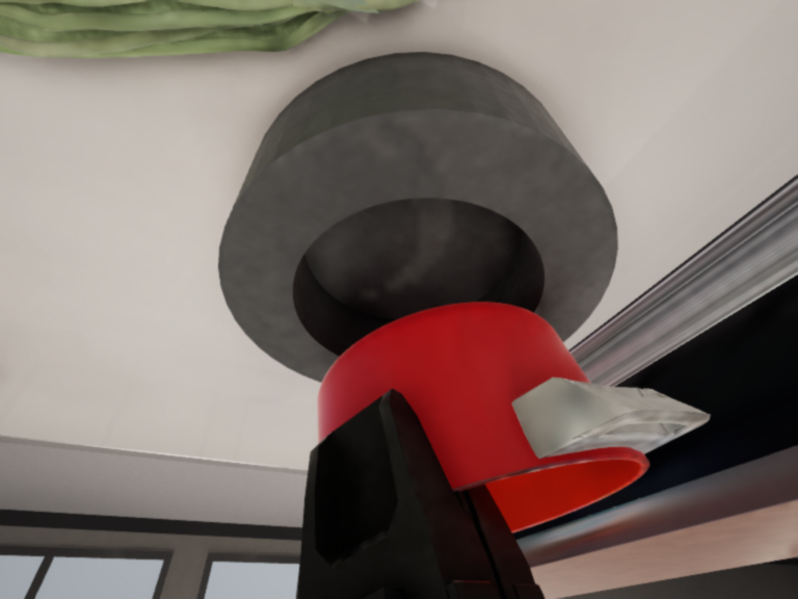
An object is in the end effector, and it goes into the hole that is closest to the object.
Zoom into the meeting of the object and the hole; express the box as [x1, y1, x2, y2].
[220, 109, 710, 599]
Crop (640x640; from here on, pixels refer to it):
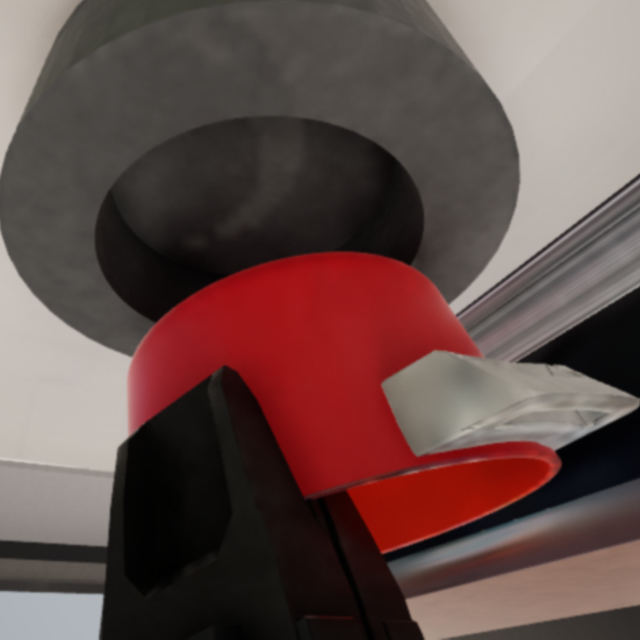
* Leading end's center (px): (281, 341)
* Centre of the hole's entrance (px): (258, 255)
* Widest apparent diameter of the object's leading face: 292 px
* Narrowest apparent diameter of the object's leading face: 139 px
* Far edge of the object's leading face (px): (285, 397)
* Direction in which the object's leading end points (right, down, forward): [-0.21, -0.75, 0.62]
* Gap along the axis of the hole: 17 mm
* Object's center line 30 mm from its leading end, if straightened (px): (295, 457)
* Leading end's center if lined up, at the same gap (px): (264, 309)
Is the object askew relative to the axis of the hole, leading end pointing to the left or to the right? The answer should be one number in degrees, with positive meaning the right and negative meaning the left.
-10
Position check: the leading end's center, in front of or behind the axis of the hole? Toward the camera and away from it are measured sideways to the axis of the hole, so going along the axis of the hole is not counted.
Behind
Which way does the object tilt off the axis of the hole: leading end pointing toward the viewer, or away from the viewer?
Toward
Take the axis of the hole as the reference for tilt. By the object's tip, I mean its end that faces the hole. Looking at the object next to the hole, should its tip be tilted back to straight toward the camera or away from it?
Its tip should be tilted back away from the camera.
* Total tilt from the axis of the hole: 10°
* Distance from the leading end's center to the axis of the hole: 15 mm
